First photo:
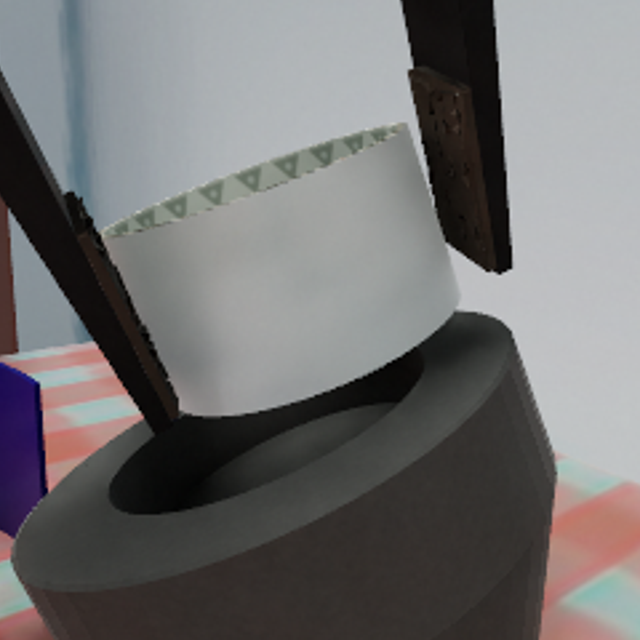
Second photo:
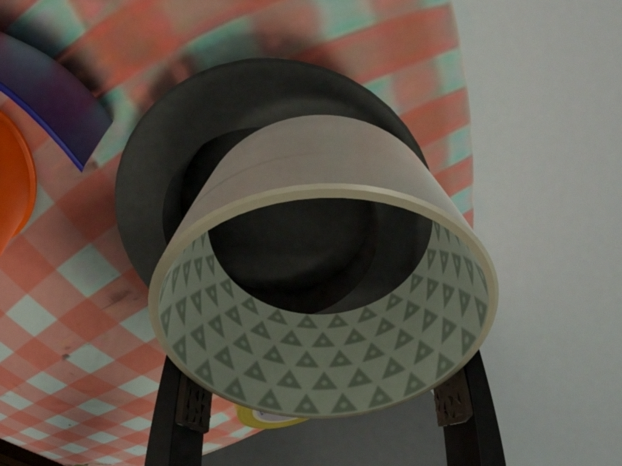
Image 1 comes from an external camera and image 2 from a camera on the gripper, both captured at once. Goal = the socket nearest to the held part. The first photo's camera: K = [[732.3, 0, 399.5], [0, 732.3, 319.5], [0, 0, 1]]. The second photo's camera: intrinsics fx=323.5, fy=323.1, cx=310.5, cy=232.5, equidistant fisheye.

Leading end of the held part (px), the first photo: (316, 335)
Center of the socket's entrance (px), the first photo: (269, 414)
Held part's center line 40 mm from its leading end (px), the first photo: (259, 192)
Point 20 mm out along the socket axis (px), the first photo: (237, 344)
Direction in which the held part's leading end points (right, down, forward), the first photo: [0.32, 0.89, 0.32]
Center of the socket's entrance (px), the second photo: (266, 239)
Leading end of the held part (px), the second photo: (320, 237)
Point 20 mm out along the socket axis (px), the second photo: (259, 270)
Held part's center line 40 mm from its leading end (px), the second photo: (325, 335)
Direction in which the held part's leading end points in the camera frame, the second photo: [0.00, -0.56, 0.83]
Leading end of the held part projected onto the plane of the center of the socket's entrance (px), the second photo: (320, 220)
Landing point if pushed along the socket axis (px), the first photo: (332, 375)
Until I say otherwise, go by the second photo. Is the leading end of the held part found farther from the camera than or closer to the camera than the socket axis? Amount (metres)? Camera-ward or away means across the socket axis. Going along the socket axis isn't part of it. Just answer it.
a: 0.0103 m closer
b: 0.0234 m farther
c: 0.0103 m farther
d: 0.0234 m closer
a
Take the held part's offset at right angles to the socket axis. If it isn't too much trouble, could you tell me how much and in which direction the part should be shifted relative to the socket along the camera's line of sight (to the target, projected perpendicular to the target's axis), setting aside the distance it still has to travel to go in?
10.3 mm away from the camera
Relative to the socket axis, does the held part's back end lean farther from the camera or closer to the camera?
Farther
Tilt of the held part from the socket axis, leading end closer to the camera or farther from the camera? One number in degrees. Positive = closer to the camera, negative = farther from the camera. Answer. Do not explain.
4
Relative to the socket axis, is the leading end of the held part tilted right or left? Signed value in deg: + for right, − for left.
-1
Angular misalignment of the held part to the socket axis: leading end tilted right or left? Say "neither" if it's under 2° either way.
neither
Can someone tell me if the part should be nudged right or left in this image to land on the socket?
It should be nudged left.
